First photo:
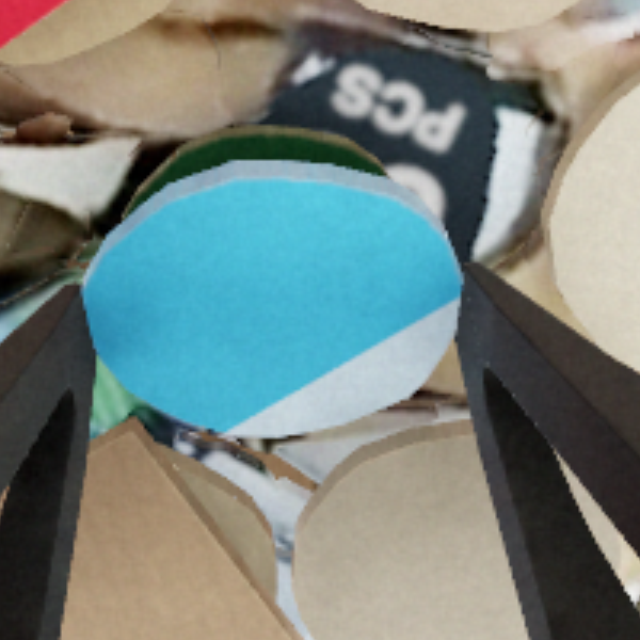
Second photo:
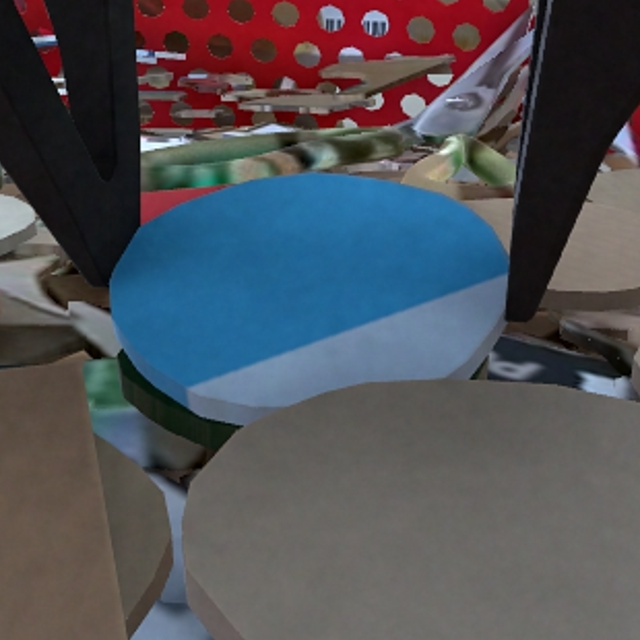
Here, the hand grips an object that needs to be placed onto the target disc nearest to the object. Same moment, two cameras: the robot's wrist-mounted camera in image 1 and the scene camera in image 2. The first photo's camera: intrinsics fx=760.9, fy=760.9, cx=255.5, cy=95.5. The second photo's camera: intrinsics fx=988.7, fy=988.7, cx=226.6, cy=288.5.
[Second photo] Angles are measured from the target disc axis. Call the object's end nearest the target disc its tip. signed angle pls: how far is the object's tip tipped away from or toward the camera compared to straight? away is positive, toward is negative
+16°
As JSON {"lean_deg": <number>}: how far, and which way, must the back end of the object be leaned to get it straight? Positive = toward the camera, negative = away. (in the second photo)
{"lean_deg": -16}
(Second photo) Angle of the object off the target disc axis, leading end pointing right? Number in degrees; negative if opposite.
+3
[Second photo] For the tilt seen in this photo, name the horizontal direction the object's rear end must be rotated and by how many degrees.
Right, 3°
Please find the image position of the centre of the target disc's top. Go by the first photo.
(271, 281)
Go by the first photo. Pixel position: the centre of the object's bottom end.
(273, 303)
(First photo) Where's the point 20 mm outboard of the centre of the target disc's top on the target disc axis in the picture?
(276, 353)
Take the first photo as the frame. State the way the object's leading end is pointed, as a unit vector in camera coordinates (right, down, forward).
[-0.03, -0.52, 0.85]
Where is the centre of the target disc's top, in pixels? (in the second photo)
(303, 345)
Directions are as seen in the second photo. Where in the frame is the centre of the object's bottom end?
(305, 291)
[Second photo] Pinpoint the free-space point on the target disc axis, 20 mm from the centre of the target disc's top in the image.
(304, 212)
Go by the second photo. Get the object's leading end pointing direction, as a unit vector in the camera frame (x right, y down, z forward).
[0.10, 0.80, 0.59]
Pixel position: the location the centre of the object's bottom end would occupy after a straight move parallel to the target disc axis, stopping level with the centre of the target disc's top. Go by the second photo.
(304, 343)
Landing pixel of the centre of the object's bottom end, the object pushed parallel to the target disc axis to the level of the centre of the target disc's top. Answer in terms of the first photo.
(271, 277)
